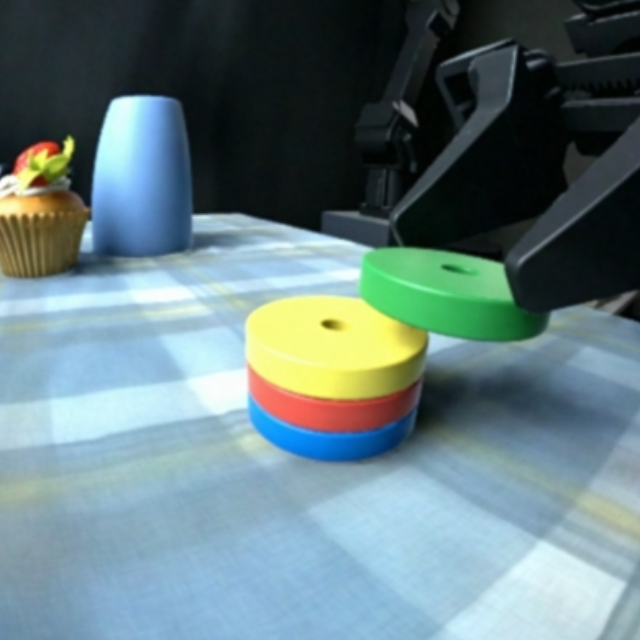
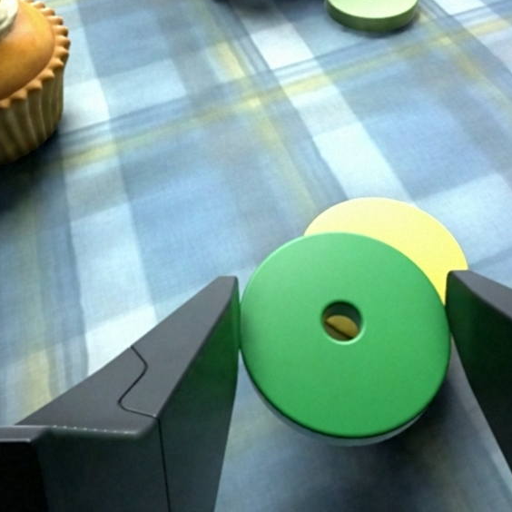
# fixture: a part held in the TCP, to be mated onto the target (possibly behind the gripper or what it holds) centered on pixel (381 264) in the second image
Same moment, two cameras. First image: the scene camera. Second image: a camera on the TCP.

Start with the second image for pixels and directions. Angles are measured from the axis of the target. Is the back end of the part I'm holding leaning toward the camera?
Yes.
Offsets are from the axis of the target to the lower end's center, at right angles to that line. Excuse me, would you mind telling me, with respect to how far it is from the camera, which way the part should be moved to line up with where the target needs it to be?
Farther from the camera
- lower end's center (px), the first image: (453,303)
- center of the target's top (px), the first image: (338,323)
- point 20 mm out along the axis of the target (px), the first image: (345,239)
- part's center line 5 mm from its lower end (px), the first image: (457,281)
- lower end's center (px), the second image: (339,334)
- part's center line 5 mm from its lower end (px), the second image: (341,326)
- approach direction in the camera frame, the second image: [0.05, 0.65, 0.76]
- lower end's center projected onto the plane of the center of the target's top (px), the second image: (336,350)
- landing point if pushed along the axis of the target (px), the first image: (447,340)
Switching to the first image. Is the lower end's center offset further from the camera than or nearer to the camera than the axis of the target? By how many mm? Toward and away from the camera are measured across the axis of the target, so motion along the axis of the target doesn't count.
nearer, 2.1 mm
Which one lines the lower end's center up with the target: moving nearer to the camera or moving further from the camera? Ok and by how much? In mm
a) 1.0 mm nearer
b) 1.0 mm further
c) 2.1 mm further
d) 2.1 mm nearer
c
